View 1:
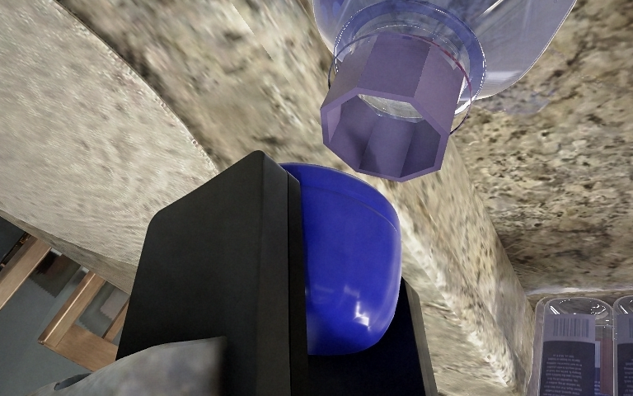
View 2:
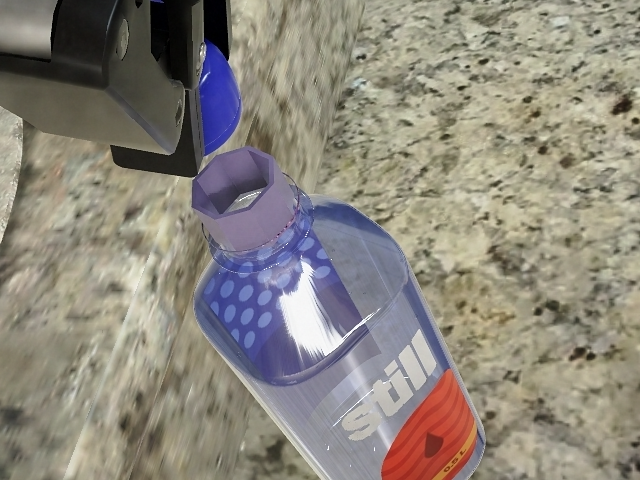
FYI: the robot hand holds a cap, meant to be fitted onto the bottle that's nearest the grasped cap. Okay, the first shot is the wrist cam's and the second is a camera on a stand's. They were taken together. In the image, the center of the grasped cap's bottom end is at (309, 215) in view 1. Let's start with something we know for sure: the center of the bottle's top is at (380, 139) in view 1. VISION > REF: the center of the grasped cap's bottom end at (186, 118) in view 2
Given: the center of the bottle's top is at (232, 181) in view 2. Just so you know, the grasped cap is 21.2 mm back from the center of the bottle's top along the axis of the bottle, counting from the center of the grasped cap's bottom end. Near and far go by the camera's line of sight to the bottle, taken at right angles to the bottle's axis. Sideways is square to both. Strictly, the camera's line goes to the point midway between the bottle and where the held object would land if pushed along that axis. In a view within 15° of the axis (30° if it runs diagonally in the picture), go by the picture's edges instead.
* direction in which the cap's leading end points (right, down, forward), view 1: [0.14, -0.83, 0.54]
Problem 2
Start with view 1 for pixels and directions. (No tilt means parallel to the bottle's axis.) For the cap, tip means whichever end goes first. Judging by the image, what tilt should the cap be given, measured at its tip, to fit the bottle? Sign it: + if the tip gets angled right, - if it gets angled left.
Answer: 11°
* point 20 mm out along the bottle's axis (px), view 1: (351, 223)
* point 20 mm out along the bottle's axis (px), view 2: (202, 133)
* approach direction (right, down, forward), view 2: [0.33, 0.59, 0.74]
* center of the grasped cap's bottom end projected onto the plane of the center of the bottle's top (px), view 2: (219, 169)
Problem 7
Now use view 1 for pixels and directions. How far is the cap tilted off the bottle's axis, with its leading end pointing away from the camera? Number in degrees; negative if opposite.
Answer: +3
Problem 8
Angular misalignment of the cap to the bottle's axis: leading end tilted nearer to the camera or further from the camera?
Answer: further
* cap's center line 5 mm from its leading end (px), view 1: (304, 240)
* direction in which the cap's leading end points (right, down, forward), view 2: [0.18, 0.50, 0.84]
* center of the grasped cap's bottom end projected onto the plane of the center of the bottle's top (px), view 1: (345, 127)
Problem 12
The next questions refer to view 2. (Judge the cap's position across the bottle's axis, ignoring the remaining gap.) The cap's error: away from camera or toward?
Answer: Away from the camera.
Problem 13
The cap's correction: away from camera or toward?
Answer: Toward the camera.
